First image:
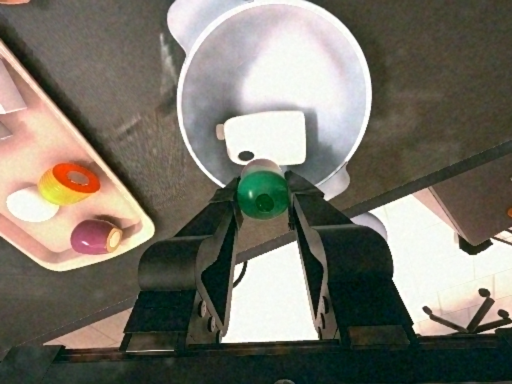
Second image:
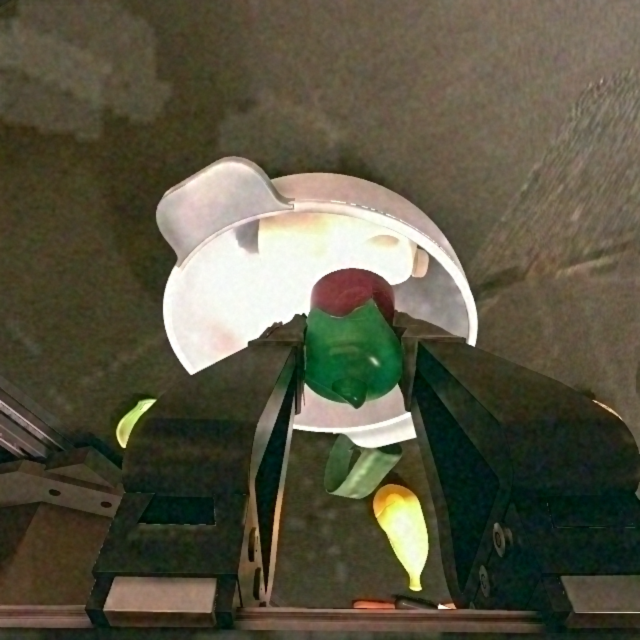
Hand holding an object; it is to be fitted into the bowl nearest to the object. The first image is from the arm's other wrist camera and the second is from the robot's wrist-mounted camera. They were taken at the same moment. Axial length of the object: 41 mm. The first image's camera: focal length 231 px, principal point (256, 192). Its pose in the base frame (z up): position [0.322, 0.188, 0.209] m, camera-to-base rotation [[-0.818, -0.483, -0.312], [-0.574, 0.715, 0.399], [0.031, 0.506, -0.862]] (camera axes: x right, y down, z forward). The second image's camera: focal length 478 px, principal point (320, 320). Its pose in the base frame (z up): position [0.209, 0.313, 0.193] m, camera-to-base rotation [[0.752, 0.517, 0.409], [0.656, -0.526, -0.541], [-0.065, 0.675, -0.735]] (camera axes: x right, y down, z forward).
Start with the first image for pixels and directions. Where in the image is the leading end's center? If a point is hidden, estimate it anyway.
(261, 177)

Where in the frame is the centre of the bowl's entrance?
(274, 119)

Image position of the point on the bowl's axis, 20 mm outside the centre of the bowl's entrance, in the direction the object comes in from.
(278, 127)

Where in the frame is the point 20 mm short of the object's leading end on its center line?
(262, 190)

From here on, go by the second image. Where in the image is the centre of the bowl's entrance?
(317, 342)

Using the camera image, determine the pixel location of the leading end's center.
(352, 297)

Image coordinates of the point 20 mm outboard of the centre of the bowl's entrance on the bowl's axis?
(313, 381)

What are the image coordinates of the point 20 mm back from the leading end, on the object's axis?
(351, 345)

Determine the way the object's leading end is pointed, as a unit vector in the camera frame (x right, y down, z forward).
[0.06, -0.74, 0.67]

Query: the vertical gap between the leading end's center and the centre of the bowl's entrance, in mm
12 mm

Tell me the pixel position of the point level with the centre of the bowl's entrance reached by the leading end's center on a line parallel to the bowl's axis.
(352, 274)

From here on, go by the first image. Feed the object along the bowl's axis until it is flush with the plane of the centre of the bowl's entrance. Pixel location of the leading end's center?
(260, 169)

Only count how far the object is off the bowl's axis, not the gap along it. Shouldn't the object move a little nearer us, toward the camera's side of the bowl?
Yes

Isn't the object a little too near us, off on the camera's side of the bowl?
No

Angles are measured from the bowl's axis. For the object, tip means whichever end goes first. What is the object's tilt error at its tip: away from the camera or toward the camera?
The tip is off by 5° away from the camera.

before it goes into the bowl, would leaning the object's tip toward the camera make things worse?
no

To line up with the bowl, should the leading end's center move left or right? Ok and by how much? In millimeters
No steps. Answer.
right, 16 mm

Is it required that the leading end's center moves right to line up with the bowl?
yes

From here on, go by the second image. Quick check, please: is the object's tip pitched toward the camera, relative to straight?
Yes

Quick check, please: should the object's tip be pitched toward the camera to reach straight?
No

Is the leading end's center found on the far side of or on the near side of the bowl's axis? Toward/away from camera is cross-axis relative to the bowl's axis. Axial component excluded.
near side

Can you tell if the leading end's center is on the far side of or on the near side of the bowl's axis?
near side
